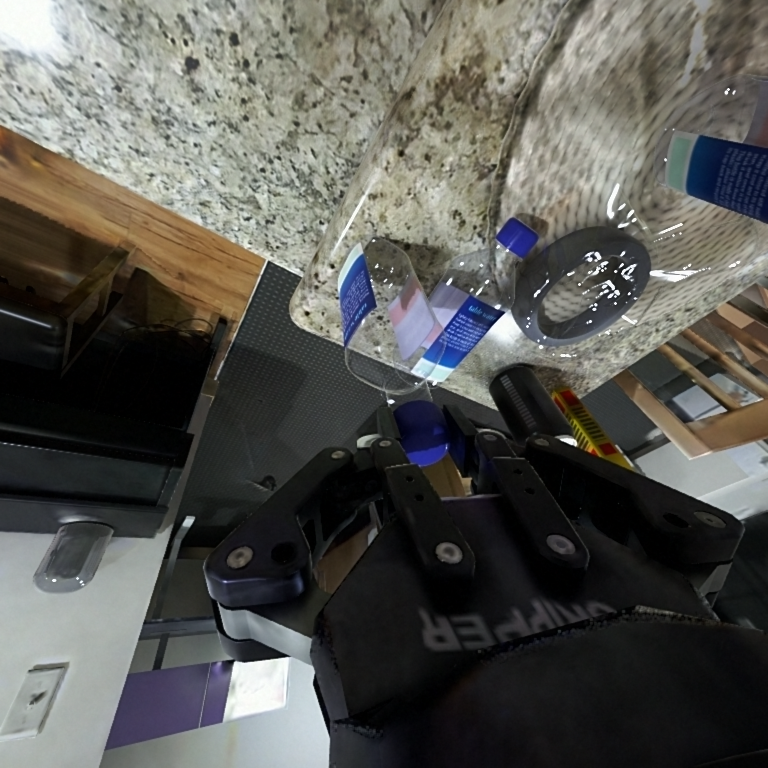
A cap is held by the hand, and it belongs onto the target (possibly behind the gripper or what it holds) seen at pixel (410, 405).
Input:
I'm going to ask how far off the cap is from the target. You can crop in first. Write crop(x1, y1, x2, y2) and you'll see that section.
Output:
crop(350, 370, 480, 500)
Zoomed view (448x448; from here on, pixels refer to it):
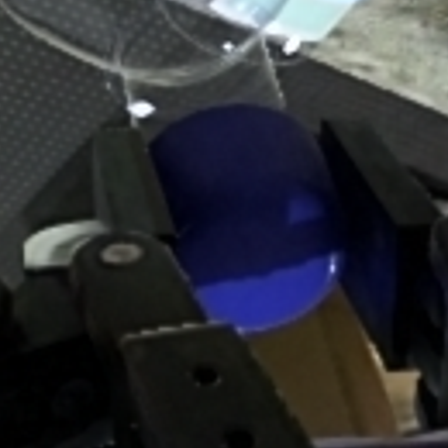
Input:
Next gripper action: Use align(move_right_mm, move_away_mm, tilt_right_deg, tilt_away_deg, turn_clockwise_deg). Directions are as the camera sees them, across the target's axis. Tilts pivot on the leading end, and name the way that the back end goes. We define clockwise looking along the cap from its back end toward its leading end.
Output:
align(0.1, -0.2, 0, 13, 0)
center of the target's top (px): [210, 121]
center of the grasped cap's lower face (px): [226, 181]
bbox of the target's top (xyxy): [135, 69, 284, 168]
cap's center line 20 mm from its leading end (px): [252, 272]
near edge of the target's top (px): [196, 73]
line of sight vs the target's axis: 52°
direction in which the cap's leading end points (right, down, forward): [-0.10, -0.55, 0.83]
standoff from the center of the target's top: 12.3 mm
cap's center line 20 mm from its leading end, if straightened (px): [257, 290]
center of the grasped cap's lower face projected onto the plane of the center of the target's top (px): [210, 122]
